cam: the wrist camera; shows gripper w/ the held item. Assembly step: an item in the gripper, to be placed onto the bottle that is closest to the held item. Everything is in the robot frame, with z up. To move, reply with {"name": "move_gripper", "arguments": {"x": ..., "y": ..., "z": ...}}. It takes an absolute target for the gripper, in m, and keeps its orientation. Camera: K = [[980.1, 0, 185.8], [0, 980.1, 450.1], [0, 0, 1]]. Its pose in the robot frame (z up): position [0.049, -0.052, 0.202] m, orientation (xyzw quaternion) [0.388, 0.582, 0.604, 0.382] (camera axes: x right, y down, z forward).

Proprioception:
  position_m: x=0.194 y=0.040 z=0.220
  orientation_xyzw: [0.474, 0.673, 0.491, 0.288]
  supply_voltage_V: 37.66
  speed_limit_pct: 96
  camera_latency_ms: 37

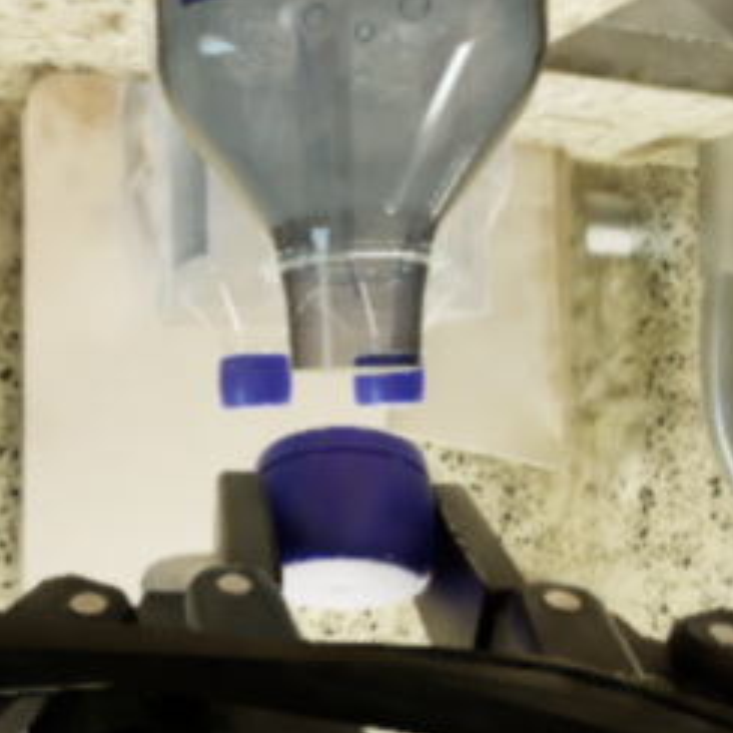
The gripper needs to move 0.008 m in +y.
{"name": "move_gripper", "arguments": {"x": 0.194, "y": 0.048, "z": 0.220}}
